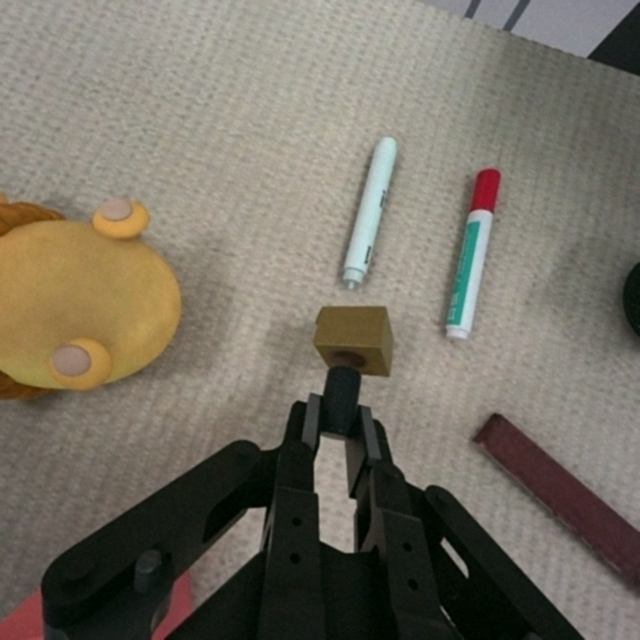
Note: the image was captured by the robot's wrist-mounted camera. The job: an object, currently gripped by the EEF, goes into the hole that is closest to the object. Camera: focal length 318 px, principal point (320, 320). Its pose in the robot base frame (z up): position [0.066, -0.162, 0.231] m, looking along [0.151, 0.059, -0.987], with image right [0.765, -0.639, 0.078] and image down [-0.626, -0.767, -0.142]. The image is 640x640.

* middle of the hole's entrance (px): (348, 359)
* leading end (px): (344, 372)
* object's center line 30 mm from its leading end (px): (334, 432)
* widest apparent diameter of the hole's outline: 36 px
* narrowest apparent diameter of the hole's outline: 15 px
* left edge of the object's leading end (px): (327, 369)
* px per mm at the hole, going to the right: 1.9
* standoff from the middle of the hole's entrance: 8 mm
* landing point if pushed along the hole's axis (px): (347, 358)
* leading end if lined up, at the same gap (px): (345, 373)
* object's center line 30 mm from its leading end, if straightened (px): (333, 432)
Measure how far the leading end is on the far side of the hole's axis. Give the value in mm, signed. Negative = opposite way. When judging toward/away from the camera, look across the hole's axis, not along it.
-1
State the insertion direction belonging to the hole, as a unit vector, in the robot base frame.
[0.76, 0.54, -0.36]
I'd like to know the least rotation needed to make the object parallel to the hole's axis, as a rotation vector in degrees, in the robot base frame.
[0, 0, -1]
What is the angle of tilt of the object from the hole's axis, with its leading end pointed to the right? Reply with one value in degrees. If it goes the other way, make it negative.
-1
